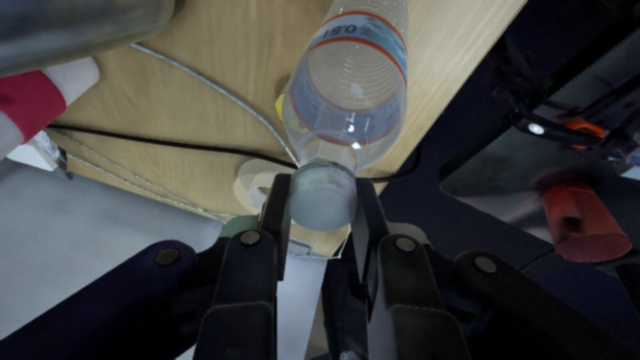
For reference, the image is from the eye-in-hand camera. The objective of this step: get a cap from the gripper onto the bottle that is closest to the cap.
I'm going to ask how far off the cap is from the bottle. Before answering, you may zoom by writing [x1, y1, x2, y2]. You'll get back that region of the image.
[250, 130, 360, 240]
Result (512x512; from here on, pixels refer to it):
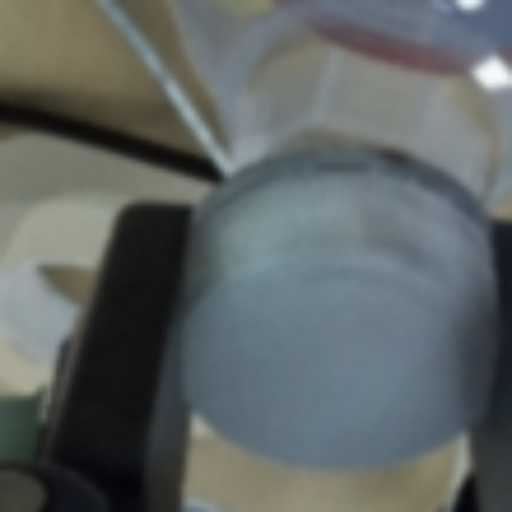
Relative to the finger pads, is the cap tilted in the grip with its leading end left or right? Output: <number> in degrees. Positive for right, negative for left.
0
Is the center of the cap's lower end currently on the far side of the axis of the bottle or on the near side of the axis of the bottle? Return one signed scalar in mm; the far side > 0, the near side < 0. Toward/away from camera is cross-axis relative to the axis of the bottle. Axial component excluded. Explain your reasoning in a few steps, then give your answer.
Leading end at (339,270), bottle at (347,211)
Gap along the axis ≈ 4.2 mm
Pushed straight on, it lands at (349,235)
Its miss has a component of 23.4 px to the far side
Scale that way ≈ 7.16 px/mm
Offset = 23.4 / 7.16 = 3.3 mm
=> +3.3
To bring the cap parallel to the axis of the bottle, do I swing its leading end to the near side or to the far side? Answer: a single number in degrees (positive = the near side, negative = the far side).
+9
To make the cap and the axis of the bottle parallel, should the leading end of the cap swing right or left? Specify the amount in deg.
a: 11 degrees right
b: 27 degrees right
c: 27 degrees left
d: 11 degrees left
a
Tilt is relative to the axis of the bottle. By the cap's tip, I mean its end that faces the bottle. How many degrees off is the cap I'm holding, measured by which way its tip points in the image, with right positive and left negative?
-11°
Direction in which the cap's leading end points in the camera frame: [0.00, -0.67, 0.74]
